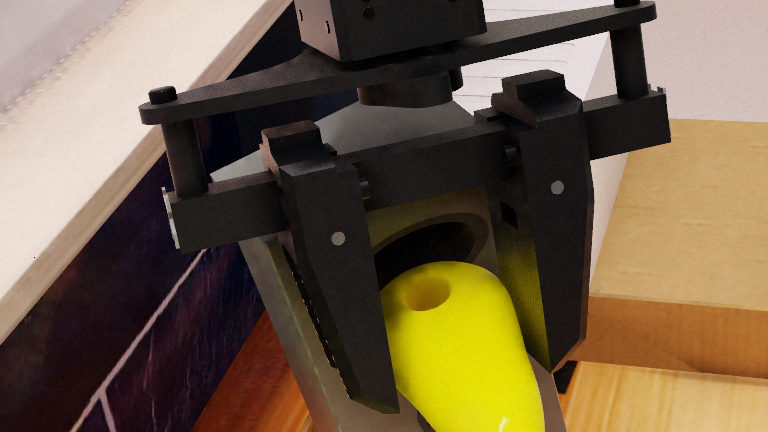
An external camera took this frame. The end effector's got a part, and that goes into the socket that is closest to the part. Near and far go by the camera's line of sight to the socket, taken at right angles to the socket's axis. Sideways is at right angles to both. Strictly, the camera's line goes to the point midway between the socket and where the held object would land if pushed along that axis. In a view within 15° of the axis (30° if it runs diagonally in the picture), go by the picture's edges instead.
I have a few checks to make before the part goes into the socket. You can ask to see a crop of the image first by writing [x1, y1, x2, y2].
[260, 102, 590, 432]
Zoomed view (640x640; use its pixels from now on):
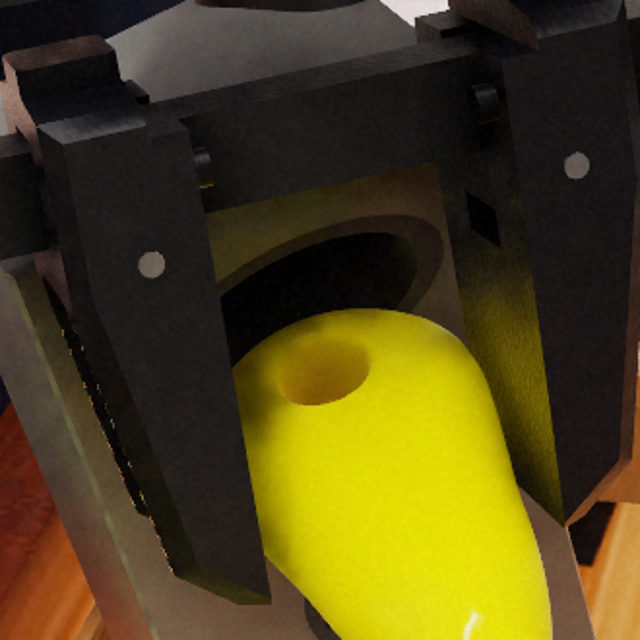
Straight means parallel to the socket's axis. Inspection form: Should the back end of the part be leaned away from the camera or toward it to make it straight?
The back end should be leaned 7° toward the camera.
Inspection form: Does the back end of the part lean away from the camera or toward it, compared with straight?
The back end leans 7° away from the camera.
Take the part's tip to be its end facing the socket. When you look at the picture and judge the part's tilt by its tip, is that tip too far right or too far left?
The tip is too far right.
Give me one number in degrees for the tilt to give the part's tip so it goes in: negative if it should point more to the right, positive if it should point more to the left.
+11°
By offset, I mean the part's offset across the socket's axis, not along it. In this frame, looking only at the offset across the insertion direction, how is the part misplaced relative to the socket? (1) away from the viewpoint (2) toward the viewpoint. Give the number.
1
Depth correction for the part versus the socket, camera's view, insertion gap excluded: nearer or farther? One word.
nearer
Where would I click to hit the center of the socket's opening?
(292, 318)
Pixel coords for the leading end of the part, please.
(297, 338)
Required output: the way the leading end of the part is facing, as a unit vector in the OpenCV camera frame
[-0.35, -0.63, 0.70]
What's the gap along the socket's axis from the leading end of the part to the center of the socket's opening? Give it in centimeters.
0.2 cm
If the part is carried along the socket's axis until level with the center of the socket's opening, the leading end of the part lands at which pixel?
(291, 331)
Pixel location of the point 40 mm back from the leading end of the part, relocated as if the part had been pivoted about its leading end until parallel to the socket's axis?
(472, 526)
